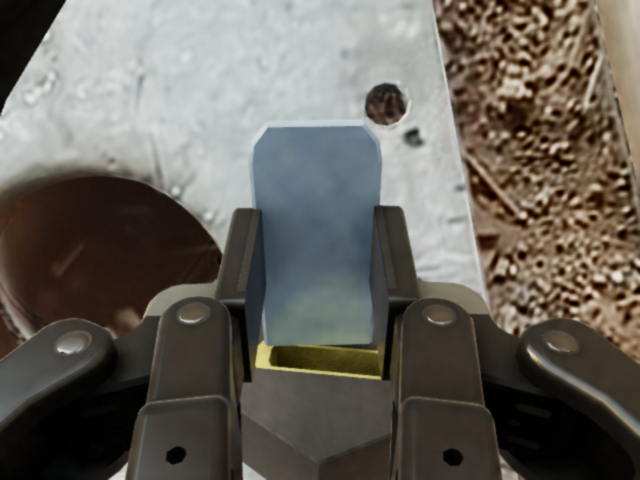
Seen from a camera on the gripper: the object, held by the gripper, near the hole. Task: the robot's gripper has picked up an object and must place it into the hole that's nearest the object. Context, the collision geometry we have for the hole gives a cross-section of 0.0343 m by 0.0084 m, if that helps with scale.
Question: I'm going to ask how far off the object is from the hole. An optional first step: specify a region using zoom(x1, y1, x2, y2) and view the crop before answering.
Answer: zoom(120, 50, 490, 420)
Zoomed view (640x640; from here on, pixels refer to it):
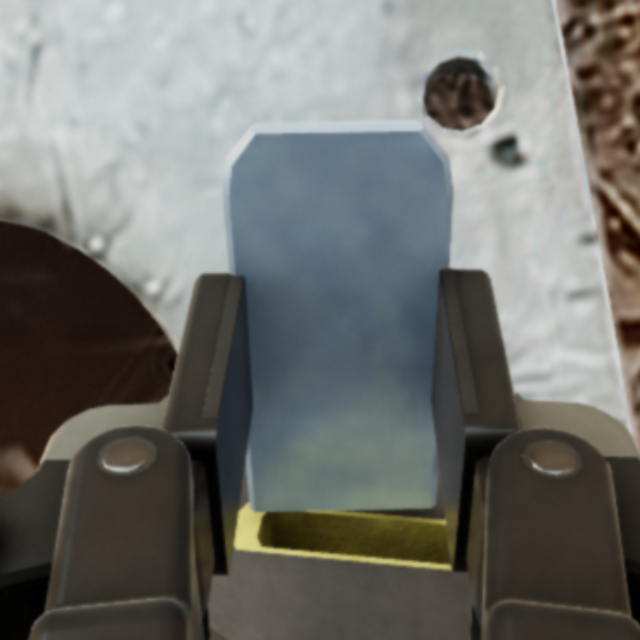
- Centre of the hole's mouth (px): [365, 536]
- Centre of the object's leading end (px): [342, 501]
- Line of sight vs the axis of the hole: 42.8°
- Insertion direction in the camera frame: [-0.02, 0.82, 0.57]
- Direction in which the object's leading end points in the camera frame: [0.01, 0.85, 0.53]
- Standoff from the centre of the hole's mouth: 3 mm
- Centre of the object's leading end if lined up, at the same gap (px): [366, 521]
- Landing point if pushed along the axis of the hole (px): [342, 516]
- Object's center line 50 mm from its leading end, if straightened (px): [348, 229]
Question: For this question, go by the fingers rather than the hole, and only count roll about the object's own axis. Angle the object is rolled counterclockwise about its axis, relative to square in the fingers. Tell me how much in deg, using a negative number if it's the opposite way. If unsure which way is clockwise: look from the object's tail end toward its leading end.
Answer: 1.3
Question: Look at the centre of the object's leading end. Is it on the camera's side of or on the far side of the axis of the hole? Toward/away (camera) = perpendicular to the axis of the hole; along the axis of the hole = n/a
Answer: Far side
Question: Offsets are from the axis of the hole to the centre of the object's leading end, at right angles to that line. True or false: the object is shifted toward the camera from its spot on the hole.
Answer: False
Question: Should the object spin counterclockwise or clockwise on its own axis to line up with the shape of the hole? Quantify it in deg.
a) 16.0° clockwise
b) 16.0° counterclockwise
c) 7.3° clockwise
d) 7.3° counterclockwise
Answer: c
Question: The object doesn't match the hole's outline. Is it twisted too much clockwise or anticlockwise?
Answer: anticlockwise
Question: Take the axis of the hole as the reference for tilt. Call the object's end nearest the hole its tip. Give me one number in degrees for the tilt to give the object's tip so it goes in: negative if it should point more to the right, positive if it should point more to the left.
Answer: +1.6°
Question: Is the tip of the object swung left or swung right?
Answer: It's swung right.
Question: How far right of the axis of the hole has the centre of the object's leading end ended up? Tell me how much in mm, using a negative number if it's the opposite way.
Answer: -4
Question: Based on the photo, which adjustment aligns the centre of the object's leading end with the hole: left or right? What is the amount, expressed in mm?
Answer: Right, 4 mm
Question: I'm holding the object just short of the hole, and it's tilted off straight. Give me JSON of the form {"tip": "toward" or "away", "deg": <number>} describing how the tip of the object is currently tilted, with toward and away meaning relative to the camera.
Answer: {"tip": "toward", "deg": 2.5}
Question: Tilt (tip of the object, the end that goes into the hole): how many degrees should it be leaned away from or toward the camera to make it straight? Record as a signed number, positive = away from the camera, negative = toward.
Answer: 2.5°
